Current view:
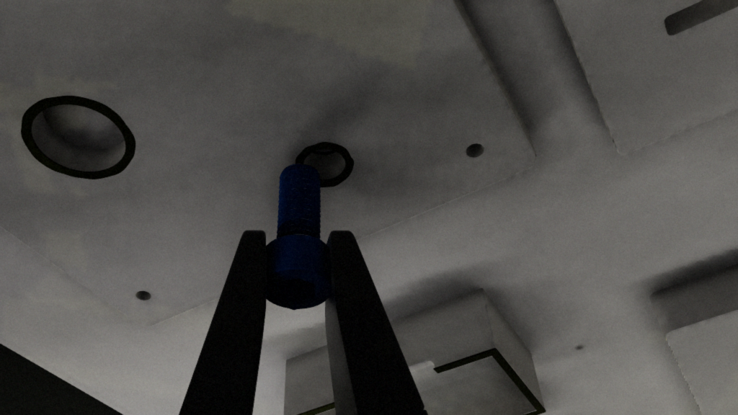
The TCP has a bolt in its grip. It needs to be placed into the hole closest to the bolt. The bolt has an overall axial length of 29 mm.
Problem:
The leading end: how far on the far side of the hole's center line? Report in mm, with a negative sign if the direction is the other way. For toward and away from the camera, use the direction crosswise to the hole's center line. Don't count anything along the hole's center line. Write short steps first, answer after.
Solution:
Leading end at (300, 175), hole at (324, 165)
Gap along the axis ≈ 4.5 mm
Pushed straight in, it lands at (300, 161)
Its miss has a component of 4.0 px towards the camera
Scale that way ≈ 3.57 px/mm
Offset = 4.0 / 3.57 = 1.1 mm
=> -1.1

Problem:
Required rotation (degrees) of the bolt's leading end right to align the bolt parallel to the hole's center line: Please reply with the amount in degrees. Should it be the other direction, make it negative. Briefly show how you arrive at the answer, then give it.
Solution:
Leading end at (300, 175)
20 mm back along its center line: (297, 252)
If it were straight, that would be at (297, 248)
The difference has a component of 0.1 px left
At about 5.41 px/mm, that's 0.1 / 5.41 = 0.0 mm
Its tail end leans asin(0.0 / 20) = 0° that way
=> 0

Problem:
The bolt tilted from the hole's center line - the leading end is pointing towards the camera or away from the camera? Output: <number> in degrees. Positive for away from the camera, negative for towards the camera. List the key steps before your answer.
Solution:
If it were straight, the bolt would be seen about 43° from end-on
It's seen about 46° from end-on
Its tail end leans 46 - 43 = 3° away from the camera, so its leading end points towards the camera
=> -3

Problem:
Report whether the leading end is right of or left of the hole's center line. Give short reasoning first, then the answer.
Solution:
Leading end at (300, 175), hole at (324, 165)
Gap along the axis ≈ 4.5 mm
Pushed straight in, it lands at (300, 161)
Its miss has a component of 23.7 px left
Scale that way ≈ 4.77 px/mm
Offset = 23.7 / 4.77 = 5.0 mm
=> Left

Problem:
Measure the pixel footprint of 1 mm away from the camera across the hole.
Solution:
3.5

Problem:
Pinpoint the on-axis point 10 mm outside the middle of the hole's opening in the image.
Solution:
(324, 198)
